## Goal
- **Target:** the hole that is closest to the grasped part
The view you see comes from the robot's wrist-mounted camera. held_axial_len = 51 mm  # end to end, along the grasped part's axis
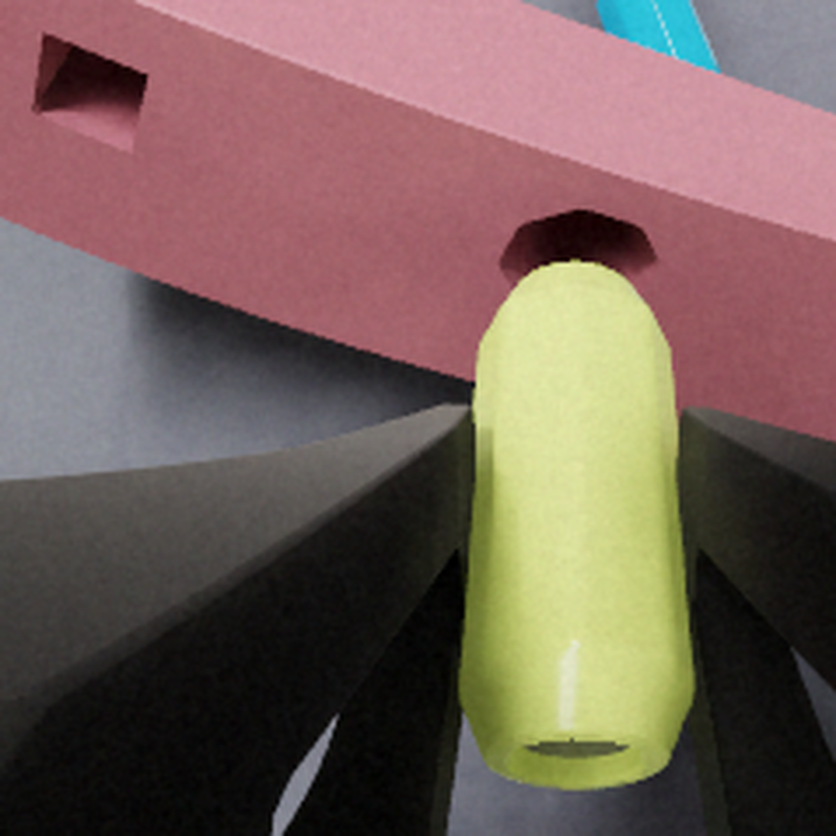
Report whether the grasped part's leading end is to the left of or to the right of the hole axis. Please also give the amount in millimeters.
0.6 mm left
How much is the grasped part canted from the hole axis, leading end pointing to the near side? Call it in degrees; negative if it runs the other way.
-6
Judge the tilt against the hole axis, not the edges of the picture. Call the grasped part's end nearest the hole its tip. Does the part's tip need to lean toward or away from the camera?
It needs to lean toward the camera.
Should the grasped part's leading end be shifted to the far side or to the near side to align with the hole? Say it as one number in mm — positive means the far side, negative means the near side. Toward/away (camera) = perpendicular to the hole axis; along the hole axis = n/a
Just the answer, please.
11.0
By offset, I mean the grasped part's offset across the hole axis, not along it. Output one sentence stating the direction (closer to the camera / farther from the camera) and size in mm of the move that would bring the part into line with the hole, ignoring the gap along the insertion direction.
Move it 11.0 mm farther from the camera.
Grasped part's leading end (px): [574, 306]
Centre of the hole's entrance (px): [579, 265]
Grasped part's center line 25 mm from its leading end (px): [575, 496]
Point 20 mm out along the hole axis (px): [580, 396]
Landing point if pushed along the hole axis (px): [574, 203]
